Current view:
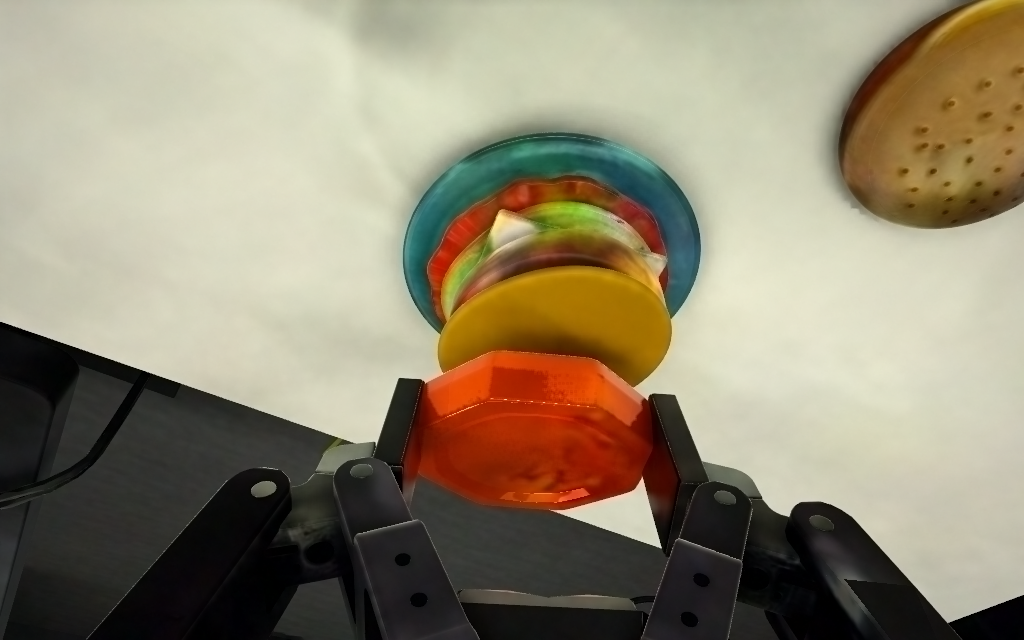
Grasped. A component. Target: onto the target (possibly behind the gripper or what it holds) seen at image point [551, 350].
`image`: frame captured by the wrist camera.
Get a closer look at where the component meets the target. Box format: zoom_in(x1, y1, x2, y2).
zoom_in(330, 160, 800, 630)
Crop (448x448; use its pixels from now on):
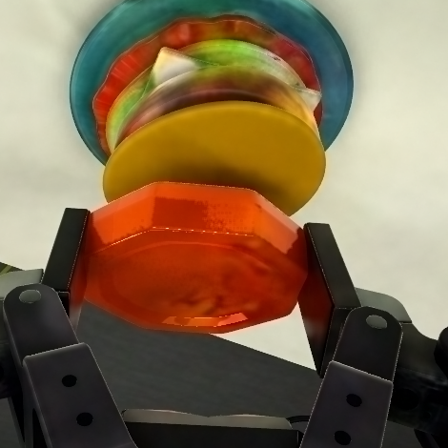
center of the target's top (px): [211, 181]
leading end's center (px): [193, 242]
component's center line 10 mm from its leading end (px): [192, 273]
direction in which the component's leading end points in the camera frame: [0.05, -0.78, 0.62]
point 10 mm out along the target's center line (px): [212, 205]
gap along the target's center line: 21.0 mm
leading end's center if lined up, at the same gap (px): [213, 233]
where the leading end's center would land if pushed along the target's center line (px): [192, 190]

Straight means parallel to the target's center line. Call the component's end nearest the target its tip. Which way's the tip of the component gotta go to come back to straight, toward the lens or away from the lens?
Away

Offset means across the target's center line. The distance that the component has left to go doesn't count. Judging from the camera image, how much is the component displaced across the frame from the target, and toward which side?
5.9 mm toward the left

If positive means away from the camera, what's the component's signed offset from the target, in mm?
+4.0 mm

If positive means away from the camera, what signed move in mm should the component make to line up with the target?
-4.0 mm
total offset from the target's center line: 7.1 mm
